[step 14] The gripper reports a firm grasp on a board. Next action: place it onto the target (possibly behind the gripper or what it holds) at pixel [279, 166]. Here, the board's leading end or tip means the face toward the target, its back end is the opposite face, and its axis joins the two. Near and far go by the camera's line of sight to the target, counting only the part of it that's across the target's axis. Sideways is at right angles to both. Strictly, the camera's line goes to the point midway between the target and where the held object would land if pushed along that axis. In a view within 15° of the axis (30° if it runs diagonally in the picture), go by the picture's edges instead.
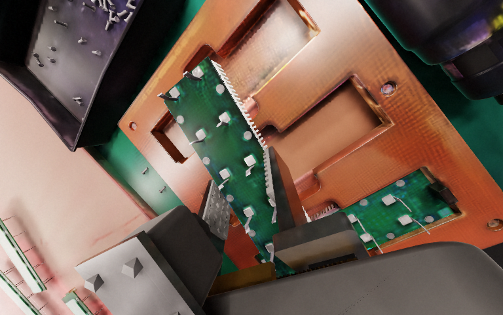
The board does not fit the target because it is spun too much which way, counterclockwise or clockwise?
clockwise

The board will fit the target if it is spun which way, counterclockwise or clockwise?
counterclockwise

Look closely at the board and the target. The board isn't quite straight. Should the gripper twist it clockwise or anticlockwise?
anticlockwise

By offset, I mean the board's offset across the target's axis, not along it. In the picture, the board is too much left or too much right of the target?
Too much left

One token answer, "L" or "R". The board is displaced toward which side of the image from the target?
L

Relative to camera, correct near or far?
Near

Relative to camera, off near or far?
Far
